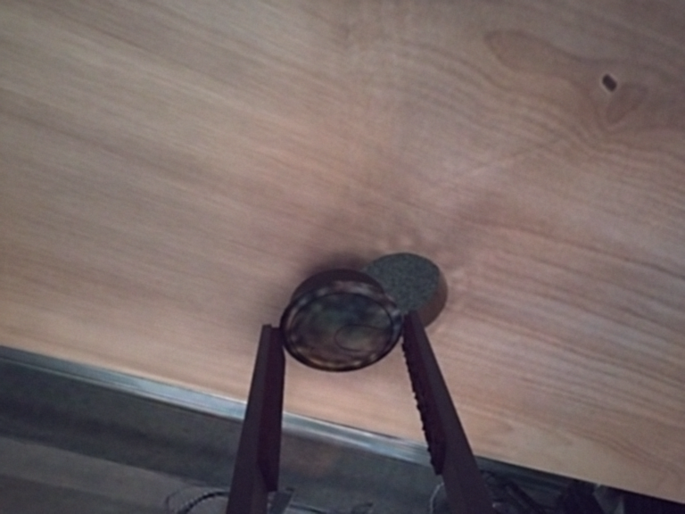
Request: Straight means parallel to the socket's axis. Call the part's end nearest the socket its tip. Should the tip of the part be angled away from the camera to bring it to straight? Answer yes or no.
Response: yes
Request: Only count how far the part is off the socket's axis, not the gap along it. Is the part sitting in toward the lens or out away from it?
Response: in
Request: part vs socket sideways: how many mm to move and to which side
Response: 26 mm, right
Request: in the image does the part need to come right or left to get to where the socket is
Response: right
